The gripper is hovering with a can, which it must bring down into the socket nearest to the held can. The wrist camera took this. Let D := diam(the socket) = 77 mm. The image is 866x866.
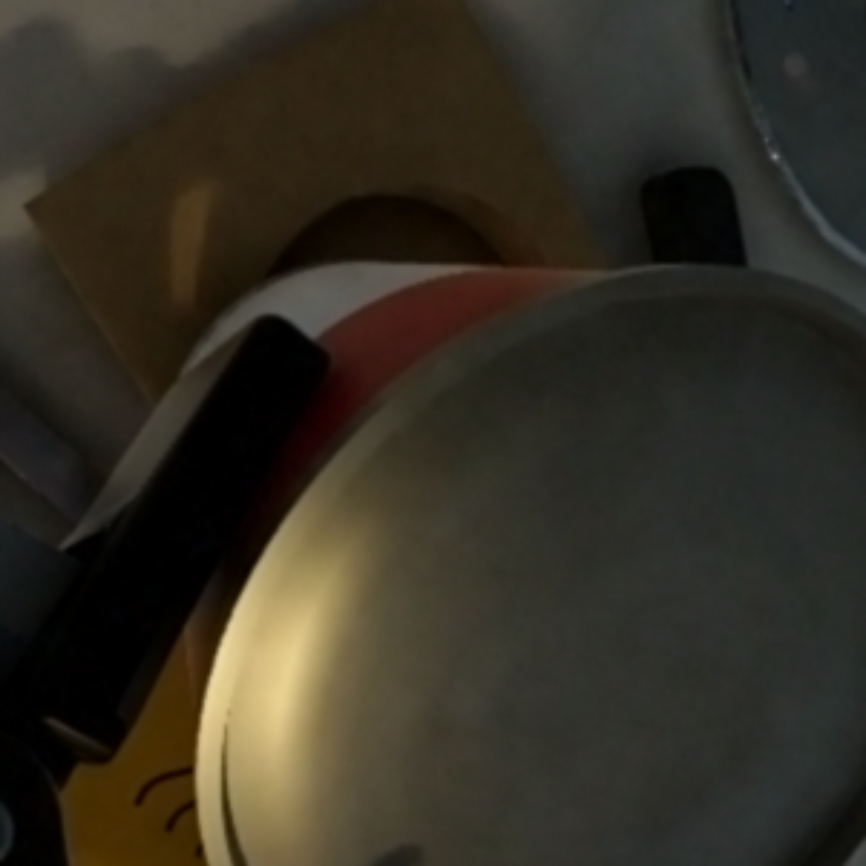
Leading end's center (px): [356, 450]
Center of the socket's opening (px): [420, 361]
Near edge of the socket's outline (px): [255, 299]
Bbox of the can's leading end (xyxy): [165, 258, 530, 625]
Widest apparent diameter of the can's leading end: 375 px
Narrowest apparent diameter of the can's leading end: 357 px
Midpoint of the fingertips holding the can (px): [570, 530]
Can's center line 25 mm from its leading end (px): [390, 482]
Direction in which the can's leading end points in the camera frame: [-0.35, -0.13, 0.93]
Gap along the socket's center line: 12 mm
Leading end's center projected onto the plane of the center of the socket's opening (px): [340, 441]
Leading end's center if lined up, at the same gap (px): [441, 365]
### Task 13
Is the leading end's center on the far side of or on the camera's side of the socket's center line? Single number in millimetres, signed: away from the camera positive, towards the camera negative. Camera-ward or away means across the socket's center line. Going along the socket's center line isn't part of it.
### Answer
-11
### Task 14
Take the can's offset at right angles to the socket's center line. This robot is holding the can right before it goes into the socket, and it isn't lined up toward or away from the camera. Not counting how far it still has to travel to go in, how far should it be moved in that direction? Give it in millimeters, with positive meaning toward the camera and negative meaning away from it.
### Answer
-11 mm
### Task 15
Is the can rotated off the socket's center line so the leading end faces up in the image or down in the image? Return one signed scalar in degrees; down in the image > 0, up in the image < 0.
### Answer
-4
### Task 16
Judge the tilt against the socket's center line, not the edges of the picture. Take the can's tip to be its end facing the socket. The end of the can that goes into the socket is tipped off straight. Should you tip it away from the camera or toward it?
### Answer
toward
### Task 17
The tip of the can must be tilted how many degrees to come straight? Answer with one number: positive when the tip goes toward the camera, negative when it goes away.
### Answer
+3°
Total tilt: 5°
